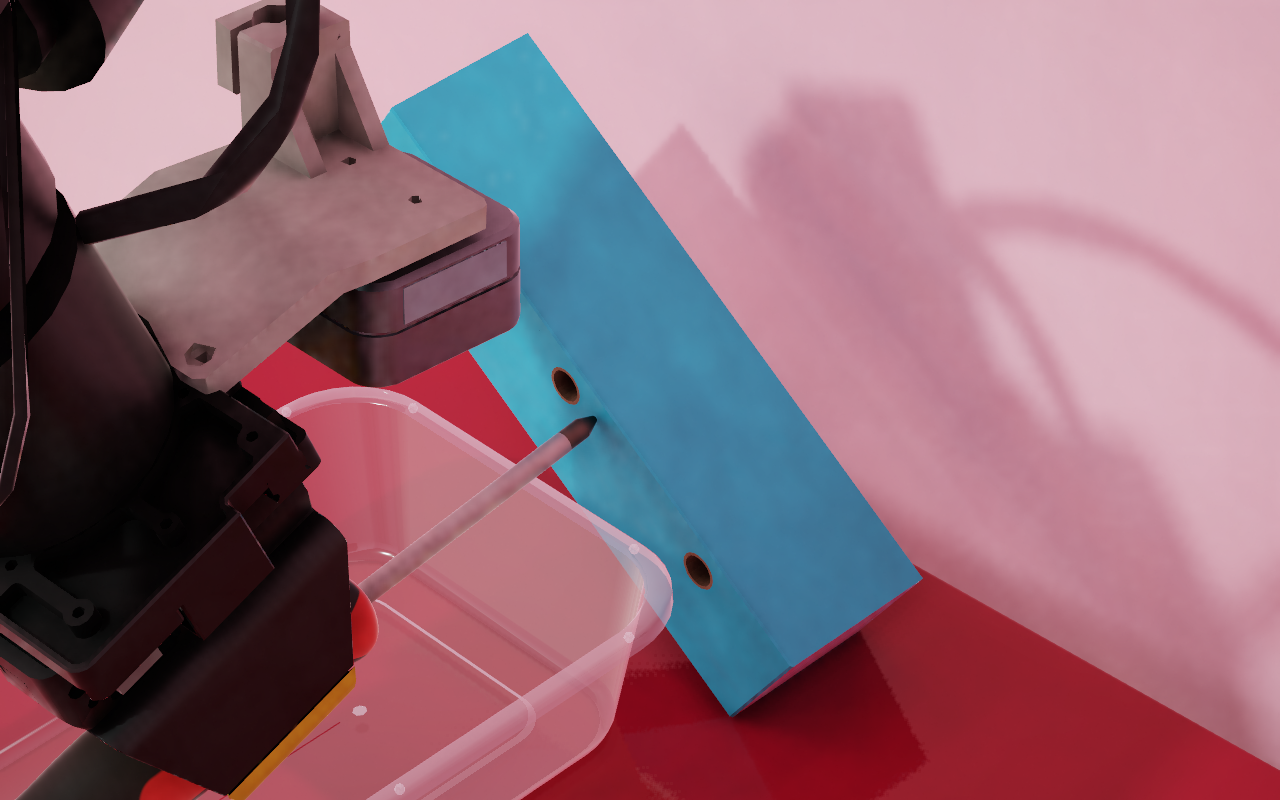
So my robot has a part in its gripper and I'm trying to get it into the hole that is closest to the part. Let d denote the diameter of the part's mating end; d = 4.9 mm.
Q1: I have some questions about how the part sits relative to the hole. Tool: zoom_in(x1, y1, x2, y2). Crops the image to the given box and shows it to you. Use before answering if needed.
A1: zoom_in(490, 340, 660, 510)
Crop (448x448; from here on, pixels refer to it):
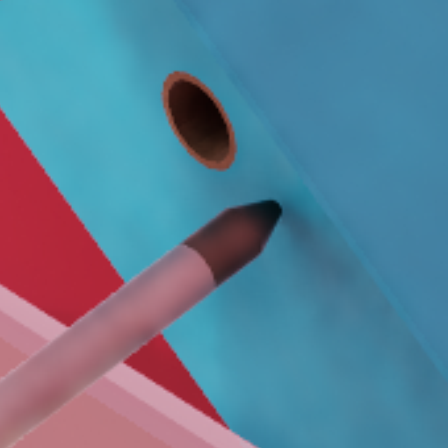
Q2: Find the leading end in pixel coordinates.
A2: [277, 205]
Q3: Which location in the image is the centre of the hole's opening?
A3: [198, 121]
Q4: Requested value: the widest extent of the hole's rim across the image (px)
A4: 92 px
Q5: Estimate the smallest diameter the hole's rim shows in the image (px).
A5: 46 px
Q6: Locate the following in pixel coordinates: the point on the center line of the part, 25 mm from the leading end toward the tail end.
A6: [53, 377]
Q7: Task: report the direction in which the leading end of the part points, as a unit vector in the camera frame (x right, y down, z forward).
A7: [0.72, -0.55, 0.43]
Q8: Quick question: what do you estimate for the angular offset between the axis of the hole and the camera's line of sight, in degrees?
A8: 60°
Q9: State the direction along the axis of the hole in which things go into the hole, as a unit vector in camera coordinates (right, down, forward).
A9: [0.73, -0.45, 0.51]
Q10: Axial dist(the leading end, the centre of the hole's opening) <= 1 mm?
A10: Yes
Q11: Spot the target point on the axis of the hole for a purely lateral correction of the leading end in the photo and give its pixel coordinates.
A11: [193, 124]
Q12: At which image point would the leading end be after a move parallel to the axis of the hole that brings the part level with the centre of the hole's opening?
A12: [282, 202]
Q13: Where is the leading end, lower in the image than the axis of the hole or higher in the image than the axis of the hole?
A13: Lower
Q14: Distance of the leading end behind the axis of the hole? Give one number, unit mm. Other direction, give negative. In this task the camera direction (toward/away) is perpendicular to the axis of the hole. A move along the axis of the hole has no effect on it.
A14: -4.7
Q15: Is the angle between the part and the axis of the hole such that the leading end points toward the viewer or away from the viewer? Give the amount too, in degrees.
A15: Toward, 5°
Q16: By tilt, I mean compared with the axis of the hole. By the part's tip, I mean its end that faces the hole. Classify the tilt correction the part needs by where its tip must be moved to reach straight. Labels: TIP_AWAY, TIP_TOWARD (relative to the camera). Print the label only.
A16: TIP_AWAY
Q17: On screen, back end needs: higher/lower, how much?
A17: Higher, 5°
